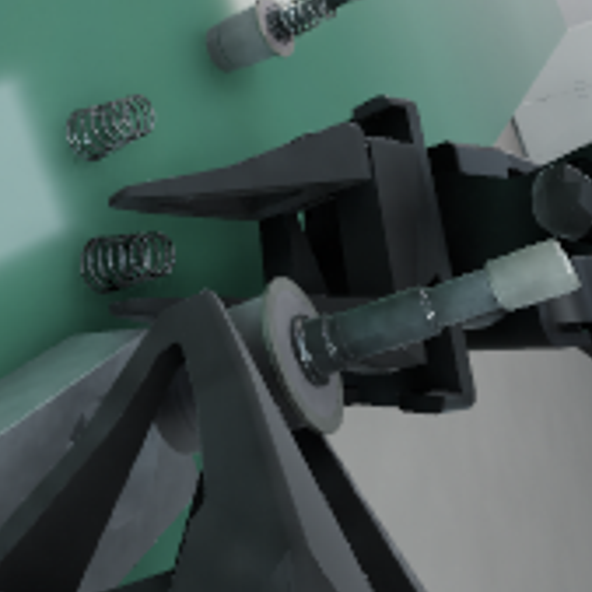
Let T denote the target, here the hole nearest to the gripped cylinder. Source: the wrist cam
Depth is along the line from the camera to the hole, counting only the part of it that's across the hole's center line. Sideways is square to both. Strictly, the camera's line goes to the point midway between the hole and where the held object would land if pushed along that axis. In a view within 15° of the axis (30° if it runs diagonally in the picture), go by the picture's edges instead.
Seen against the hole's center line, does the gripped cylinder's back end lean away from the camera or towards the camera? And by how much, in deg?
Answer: Away, 7°

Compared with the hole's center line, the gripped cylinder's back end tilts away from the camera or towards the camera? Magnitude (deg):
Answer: Away, 7°

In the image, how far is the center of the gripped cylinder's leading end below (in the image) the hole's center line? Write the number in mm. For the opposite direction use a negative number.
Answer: -13.5

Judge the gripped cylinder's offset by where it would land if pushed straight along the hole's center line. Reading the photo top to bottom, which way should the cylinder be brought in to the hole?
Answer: Toward the bottom

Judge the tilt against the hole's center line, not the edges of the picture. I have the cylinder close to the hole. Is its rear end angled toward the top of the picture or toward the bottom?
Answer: Top

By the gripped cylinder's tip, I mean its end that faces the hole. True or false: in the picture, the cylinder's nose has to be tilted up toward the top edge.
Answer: True

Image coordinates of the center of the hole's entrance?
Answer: x=114, y=457

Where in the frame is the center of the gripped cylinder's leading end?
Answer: x=178, y=394

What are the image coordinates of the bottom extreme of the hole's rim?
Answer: x=108, y=531

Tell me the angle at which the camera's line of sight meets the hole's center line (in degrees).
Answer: 42°

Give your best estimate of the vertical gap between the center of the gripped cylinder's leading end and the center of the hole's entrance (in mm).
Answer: 23.4 mm

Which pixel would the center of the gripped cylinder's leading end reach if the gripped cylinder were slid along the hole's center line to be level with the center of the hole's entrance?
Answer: x=108, y=394

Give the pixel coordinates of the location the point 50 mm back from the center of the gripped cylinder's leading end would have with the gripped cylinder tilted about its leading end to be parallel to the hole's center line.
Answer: x=390, y=392
